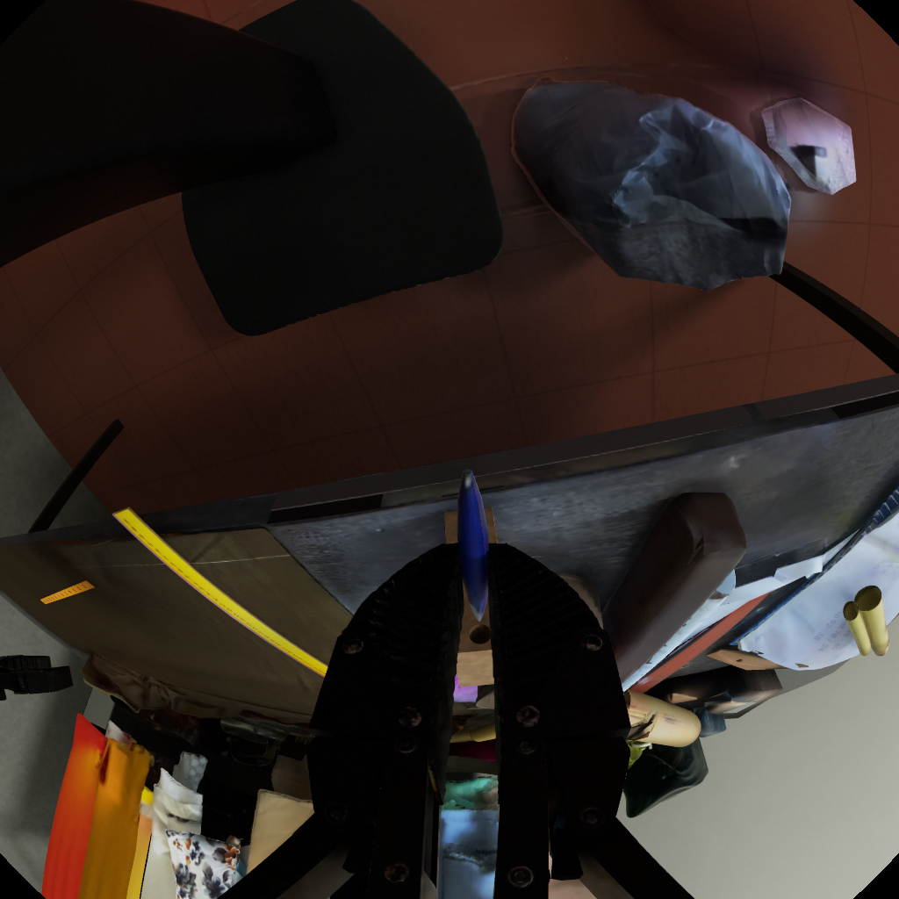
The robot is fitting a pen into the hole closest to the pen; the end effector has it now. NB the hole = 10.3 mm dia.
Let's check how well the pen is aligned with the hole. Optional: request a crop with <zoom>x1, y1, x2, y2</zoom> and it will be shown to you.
<zoom>410, 570, 520, 680</zoom>
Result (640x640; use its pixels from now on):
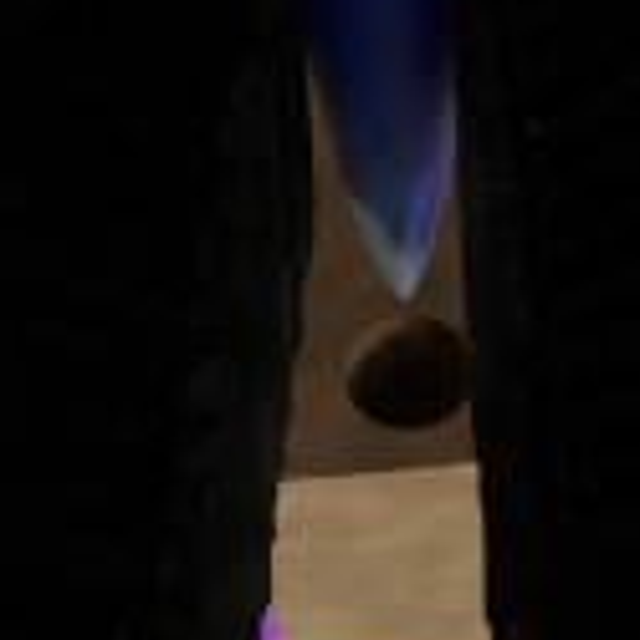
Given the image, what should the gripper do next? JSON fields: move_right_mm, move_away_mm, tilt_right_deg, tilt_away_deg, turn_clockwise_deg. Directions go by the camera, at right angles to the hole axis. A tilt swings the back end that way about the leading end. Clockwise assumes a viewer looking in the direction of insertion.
{"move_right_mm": -0.1, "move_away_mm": 3.6, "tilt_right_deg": 0, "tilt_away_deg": 1, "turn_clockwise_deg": 0}
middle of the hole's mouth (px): (408, 371)
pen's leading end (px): (403, 290)
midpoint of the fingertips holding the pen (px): (381, 33)
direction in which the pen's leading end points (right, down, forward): [0.09, 0.75, 0.66]
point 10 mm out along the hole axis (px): (404, 319)
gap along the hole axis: 23 mm
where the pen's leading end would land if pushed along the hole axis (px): (414, 412)
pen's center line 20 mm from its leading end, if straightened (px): (392, 156)
